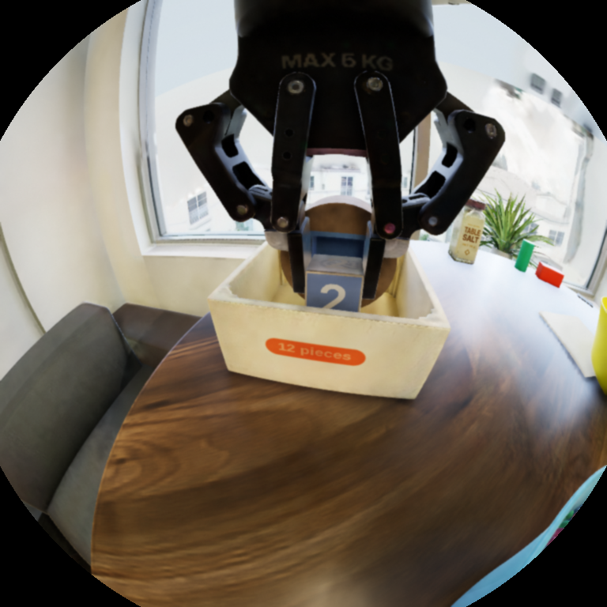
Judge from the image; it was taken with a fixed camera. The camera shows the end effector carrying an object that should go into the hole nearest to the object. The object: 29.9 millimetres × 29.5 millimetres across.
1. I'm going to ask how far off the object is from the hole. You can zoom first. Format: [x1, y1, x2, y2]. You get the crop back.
[280, 240, 410, 370]
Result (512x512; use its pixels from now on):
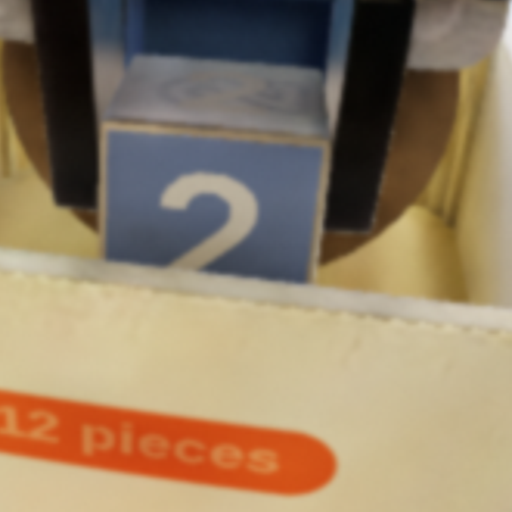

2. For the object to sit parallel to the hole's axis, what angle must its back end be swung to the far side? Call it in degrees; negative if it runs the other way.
4.6

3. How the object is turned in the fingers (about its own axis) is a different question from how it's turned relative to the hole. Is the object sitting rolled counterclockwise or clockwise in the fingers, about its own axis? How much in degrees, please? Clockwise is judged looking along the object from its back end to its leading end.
Clockwise, 0.5°

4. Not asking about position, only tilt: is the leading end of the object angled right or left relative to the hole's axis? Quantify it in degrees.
Left, 0.9°

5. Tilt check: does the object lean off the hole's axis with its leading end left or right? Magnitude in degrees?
Left, 0.9°

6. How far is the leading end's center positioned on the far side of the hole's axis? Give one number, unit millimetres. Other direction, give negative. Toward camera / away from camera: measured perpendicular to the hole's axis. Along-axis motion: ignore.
10
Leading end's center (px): [221, 146]
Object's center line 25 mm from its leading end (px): [210, 218]
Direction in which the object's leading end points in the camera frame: [0.18, -0.48, 0.86]
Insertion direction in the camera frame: [0.21, -0.54, 0.81]
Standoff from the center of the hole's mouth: 2 mm
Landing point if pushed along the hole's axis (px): [222, 142]
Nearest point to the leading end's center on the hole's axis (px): [225, 91]
